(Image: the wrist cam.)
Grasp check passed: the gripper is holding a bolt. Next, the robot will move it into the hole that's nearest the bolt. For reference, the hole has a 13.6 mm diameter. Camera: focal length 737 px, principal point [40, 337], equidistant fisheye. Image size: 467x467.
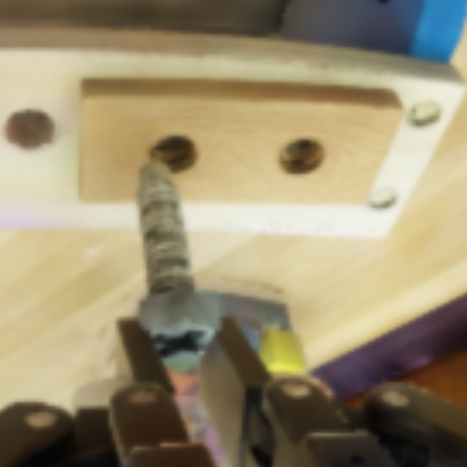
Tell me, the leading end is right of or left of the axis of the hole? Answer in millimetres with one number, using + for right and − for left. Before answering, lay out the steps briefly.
Leading end at [153, 170], hole at [173, 155]
Gap along the axis ≈ 5.6 mm
Pushed straight in, it lands at [151, 156]
Its miss has a component of 22.1 px left
Scale that way ≈ 3.7 px/mm
Offset = 22.1 / 3.7 = 6.0 mm
Answer: -6.0

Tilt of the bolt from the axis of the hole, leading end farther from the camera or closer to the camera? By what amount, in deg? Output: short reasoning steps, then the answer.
Leading end at [153, 170]
50 mm back along its center line: [178, 340]
If it were straight, that would be at [176, 331]
The difference has a component of 10.6 px farther from the camera
At about 2.3 px/mm, that's 10.6 / 2.3 = 4.6 mm
Its tail end leans asin(4.6 / 50) = 5° that way, so its leading end points closer to the camera
Answer: 5 degrees closer

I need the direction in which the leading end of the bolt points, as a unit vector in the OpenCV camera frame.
[-0.03, -0.89, 0.45]
